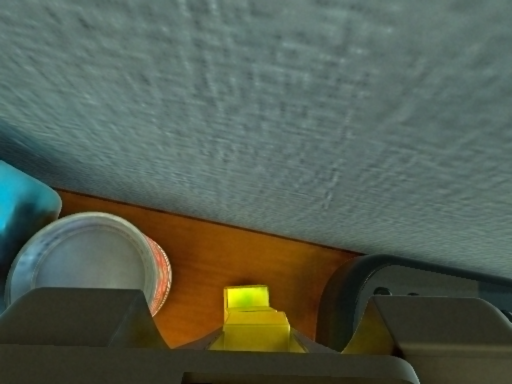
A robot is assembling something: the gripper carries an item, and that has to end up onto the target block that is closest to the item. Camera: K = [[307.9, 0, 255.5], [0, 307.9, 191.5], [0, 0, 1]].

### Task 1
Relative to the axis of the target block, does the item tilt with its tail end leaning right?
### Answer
no
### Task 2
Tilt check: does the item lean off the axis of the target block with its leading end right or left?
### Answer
right
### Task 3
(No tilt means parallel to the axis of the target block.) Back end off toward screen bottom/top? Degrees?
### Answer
Toward screen bottom, 4.9°
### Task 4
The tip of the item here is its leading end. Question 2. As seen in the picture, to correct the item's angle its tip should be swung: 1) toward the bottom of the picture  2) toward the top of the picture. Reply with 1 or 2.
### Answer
1
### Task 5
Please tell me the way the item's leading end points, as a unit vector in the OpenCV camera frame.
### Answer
[0.01, 0.19, 0.98]
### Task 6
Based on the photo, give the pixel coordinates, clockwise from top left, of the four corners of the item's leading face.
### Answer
(229, 311), (285, 311), (286, 370), (228, 370)
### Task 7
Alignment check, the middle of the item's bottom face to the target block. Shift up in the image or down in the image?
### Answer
down
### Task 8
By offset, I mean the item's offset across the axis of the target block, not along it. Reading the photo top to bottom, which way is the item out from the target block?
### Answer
Toward the top
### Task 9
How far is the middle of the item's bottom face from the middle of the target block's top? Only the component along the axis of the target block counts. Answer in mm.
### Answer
Unclear from nearly end-on: probably 2 to 22 mm. A side view would help.
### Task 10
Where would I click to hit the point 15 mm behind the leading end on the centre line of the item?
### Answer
(257, 349)
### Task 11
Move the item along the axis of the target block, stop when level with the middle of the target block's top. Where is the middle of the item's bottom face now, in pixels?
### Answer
(253, 335)
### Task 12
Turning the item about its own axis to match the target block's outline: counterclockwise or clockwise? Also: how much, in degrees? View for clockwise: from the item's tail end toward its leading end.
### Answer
counterclockwise, 2.5°
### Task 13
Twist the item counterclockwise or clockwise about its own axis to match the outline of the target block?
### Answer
counterclockwise
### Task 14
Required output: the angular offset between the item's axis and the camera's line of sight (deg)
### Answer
15.1°
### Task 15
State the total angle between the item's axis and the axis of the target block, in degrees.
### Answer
11.2°
